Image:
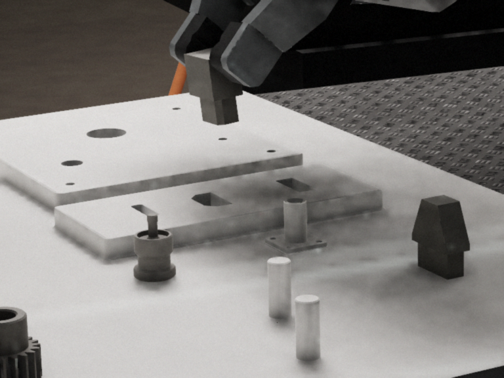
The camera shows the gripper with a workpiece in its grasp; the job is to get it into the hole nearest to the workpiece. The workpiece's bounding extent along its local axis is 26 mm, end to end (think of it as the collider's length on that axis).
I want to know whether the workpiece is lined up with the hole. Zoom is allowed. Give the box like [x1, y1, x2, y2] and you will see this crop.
[110, 10, 310, 210]
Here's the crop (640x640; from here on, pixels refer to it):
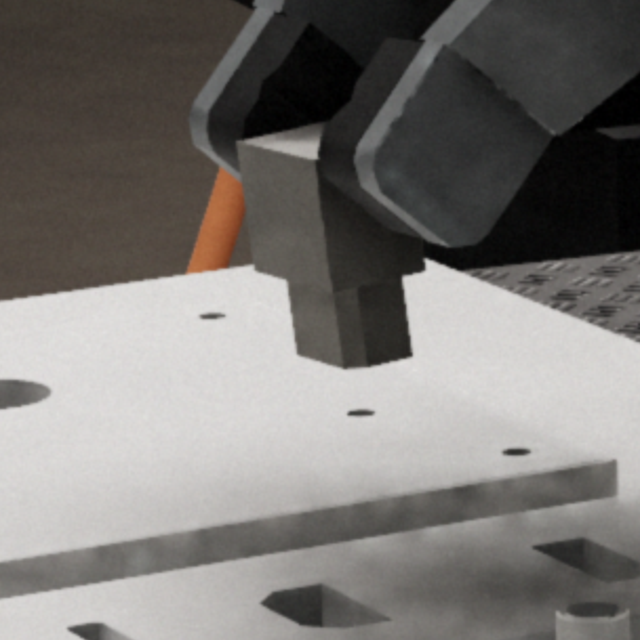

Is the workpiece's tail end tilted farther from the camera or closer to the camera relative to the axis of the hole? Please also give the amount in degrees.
2 degrees farther

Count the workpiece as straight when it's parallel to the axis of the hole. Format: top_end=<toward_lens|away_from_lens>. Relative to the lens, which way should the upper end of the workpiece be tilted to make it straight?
top_end=toward_lens

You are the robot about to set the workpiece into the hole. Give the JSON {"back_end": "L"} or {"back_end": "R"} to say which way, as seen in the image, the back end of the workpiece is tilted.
{"back_end": "L"}
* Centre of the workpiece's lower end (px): (350,354)
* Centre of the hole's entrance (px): (319,607)
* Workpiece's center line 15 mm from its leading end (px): (333,230)
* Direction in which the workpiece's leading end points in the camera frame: [0.13, 0.96, 0.25]
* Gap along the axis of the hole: 30.9 mm
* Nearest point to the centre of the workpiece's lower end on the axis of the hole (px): (310,355)
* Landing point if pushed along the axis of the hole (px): (359,606)
